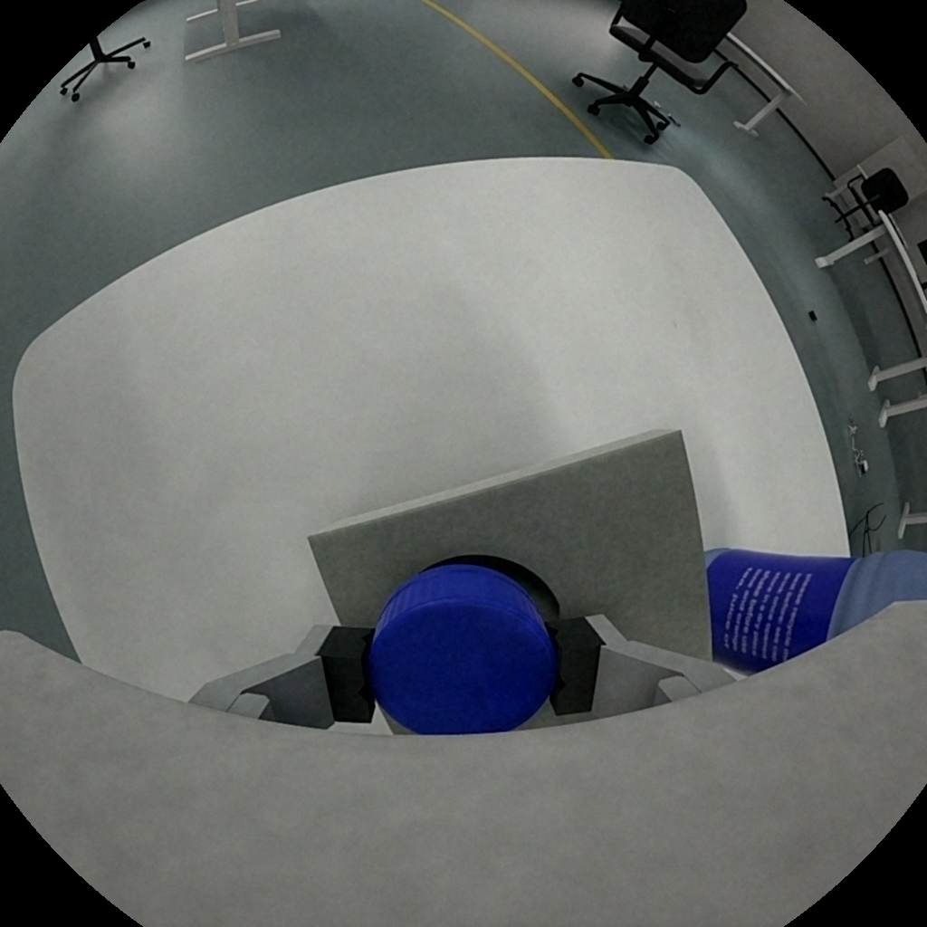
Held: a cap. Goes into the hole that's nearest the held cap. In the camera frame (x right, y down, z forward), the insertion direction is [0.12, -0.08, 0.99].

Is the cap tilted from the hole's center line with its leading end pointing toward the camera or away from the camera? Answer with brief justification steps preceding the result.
If it were straight, the cap would be seen about 32° from end-on
It's seen about 30° from end-on
Its rear end leans 32 - 30 = 2° toward the camera, so its leading end points away from the camera
Answer: away
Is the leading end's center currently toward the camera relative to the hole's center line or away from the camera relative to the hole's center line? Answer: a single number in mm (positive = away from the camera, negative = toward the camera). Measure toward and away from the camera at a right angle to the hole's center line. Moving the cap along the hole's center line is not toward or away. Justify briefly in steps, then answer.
Leading end at (460, 639), hole at (477, 634)
Gap along the axis ≈ 6.2 mm
Pushed straight in, it lands at (463, 627)
Its miss has a component of 3.9 px toward the camera
Scale that way ≈ 3.24 px/mm
Offset = 3.9 / 3.24 = 1.2 mm
Answer: -1.2
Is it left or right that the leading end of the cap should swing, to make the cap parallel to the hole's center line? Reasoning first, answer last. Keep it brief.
Leading end at (460, 639)
10 mm back along its center line: (461, 661)
If it were straight, that would be at (454, 661)
The difference has a component of 6.4 px right
At about 4.5 px/mm, that's 6.4 / 4.5 = 1.4 mm
Its rear end leans asin(1.4 / 10) = 8° that way, so its leading end points left
Answer: right
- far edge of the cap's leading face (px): (447, 700)
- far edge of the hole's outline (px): (463, 697)
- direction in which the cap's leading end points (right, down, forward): [-0.03, -0.08, 1.00]
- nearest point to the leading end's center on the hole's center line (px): (475, 646)
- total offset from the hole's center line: 4.2 mm
